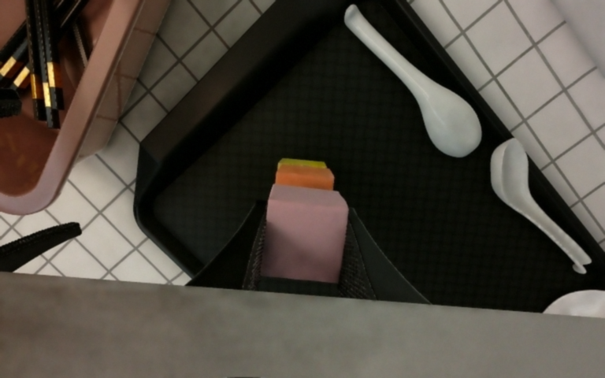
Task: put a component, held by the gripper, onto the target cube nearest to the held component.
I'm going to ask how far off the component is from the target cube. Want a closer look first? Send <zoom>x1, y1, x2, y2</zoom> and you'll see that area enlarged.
<zoom>250, 130, 380, 260</zoom>
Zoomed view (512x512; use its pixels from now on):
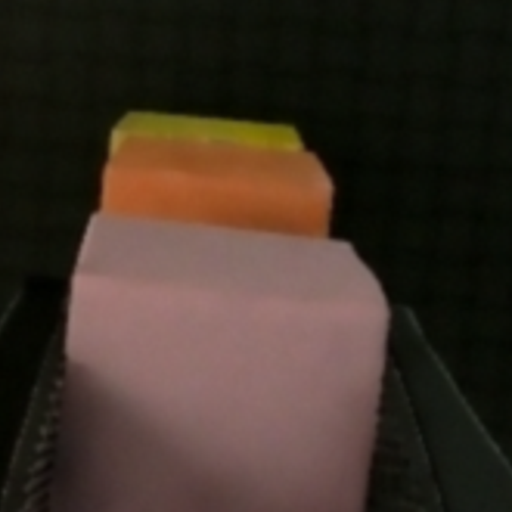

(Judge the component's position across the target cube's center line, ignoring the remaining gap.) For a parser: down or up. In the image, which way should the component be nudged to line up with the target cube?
up

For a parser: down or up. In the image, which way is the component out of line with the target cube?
down

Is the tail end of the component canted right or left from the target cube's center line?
right

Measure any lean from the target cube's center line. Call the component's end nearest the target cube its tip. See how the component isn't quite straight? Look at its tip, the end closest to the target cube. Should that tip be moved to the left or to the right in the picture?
Right

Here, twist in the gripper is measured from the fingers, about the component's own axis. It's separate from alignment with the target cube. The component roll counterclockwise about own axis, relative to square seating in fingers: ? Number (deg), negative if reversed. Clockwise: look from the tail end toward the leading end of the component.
-1

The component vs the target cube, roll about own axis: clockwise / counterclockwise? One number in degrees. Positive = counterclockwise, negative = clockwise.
-2

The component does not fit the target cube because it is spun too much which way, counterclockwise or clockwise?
clockwise
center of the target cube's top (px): (208, 286)
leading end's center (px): (205, 349)
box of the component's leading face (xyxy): [64, 210, 350, 481]
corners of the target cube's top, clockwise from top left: (103, 162), (334, 184), (309, 405), (86, 384)
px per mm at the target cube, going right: 6.6
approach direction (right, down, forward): [0.02, -0.20, 0.98]
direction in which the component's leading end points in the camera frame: [-0.04, -0.20, 0.98]

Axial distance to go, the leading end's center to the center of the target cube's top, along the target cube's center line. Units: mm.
Unclear when looking along the axis: roughly 18 to 37 mm. A side view would help.
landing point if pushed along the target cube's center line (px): (209, 304)
